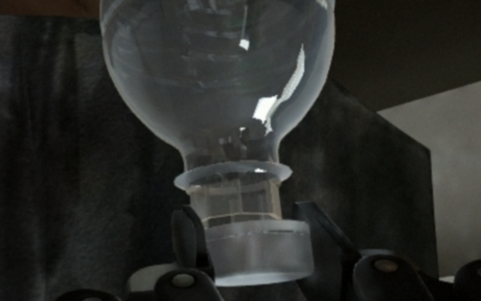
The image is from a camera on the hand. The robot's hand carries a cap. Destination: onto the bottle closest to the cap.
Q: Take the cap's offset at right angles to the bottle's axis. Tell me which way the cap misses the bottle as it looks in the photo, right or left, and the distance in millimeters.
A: Right, 3.4 millimeters
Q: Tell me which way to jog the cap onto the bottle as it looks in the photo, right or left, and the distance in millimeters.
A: Left, 3.4 millimeters
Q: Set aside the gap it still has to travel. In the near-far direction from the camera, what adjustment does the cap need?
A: Move it farther from the camera.
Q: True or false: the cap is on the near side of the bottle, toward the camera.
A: True
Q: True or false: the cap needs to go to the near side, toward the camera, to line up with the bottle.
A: False
